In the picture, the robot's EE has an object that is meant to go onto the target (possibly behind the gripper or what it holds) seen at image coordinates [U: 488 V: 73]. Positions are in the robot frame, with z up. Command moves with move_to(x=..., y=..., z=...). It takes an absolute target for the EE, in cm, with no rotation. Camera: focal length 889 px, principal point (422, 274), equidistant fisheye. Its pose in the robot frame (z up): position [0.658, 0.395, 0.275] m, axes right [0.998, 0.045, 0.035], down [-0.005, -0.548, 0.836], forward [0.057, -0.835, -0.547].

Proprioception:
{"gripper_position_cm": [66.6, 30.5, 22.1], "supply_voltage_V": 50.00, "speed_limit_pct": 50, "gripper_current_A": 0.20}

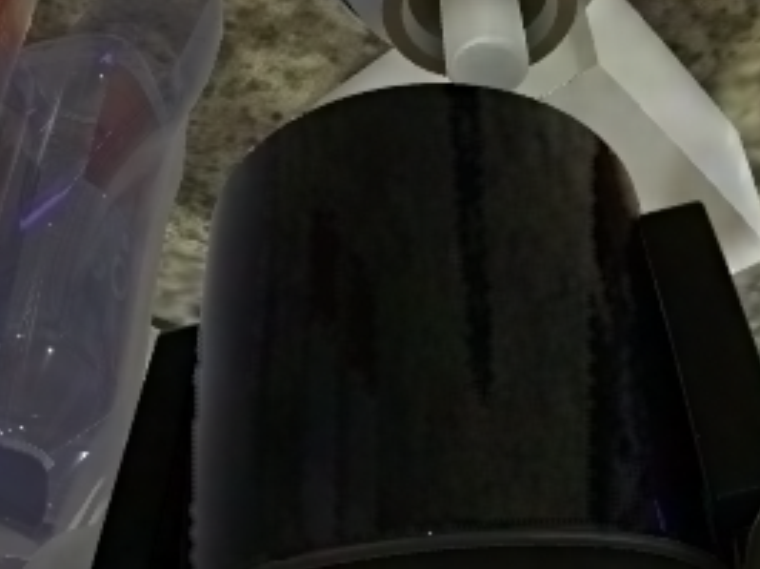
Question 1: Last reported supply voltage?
50.00 V

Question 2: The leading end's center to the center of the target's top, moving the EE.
move_to(x=67.6, y=30.6, z=19.0)
